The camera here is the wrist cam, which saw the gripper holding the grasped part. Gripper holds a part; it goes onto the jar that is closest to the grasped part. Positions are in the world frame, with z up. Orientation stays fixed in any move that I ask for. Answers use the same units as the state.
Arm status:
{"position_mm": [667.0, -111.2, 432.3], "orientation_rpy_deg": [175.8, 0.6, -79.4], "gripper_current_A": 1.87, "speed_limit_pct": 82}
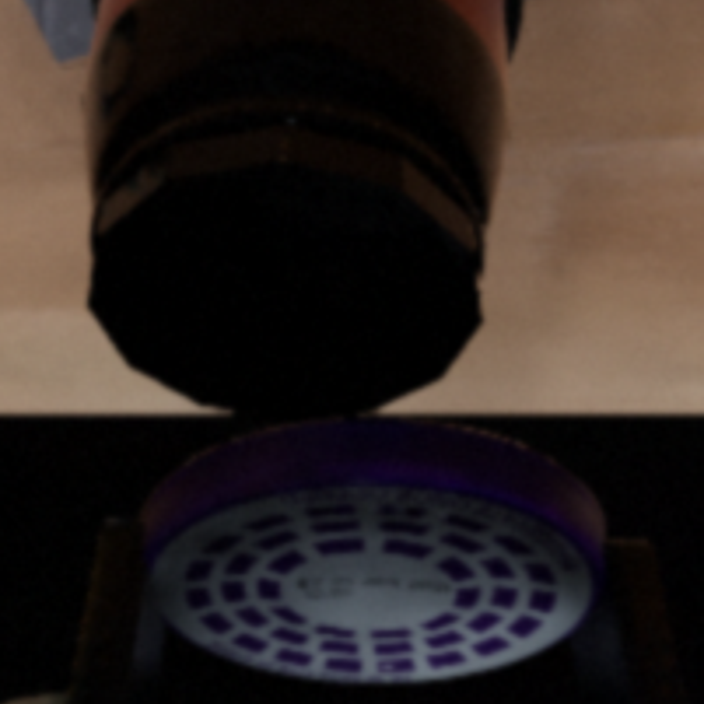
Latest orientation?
[175.8, 0.6, -79.4]

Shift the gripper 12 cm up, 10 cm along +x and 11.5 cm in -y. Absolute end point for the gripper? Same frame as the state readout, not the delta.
[767.0, -226.2, 552.3]

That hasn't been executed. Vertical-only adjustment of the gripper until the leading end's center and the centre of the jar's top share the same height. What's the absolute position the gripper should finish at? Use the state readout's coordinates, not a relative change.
[667.0, -111.2, 398.5]
